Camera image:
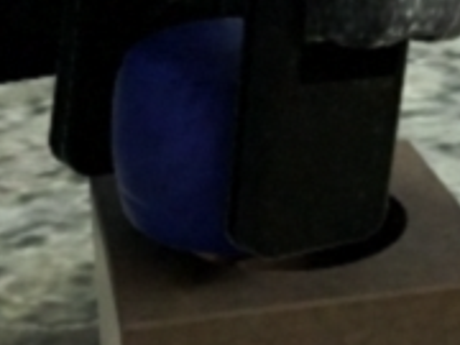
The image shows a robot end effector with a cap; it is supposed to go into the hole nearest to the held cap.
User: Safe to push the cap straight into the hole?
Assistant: Not yet. Shift the cap 0.0067 m right and 0.0025 m farther from the camera. Then guide it straight in.
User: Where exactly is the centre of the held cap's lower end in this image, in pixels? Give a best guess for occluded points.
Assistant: (239, 207)
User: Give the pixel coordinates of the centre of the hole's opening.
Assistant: (290, 217)
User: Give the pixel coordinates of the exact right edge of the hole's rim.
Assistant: (407, 214)
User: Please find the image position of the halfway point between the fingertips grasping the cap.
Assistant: (211, 193)
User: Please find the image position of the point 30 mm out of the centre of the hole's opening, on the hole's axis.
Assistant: (288, 5)
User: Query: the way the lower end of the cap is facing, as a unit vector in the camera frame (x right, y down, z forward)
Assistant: [-0.04, 0.92, 0.39]
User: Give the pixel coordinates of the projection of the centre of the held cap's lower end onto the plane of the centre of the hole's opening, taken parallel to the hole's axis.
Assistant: (240, 226)
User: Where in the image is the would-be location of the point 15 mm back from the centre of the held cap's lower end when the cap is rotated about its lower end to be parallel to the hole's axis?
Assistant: (237, 102)
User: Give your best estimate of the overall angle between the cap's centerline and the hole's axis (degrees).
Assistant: 1
